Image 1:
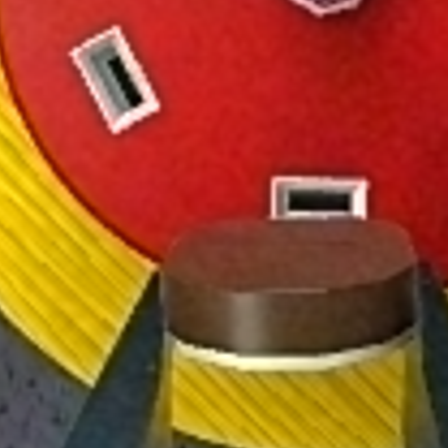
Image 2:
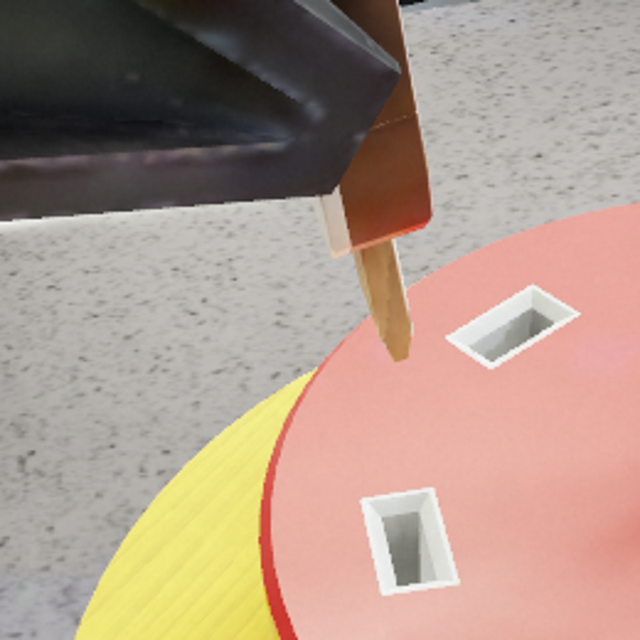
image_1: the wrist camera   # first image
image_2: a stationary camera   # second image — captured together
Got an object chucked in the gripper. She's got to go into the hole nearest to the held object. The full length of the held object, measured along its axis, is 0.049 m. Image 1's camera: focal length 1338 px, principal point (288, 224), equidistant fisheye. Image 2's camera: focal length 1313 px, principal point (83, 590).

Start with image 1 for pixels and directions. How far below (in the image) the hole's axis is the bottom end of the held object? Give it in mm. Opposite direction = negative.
+0.5

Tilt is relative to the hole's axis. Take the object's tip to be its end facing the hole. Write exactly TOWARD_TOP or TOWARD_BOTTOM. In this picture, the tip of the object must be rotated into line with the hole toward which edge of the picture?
TOWARD_BOTTOM

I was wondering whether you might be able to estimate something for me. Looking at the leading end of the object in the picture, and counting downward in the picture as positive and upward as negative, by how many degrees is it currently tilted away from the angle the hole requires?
-8°

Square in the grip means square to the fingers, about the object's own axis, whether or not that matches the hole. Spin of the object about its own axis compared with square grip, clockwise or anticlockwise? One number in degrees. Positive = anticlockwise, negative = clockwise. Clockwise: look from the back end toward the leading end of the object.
+3

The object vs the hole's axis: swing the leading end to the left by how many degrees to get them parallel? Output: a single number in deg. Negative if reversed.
+1
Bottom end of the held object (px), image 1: (301, 221)
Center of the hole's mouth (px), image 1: (319, 205)
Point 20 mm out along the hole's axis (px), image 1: (318, 214)
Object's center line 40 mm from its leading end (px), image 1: (288, 305)
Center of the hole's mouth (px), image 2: (408, 540)
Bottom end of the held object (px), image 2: (393, 337)
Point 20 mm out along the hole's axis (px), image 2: (404, 403)
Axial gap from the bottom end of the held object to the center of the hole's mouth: 26.6 mm
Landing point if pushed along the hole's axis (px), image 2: (399, 526)
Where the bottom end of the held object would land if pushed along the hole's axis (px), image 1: (304, 208)
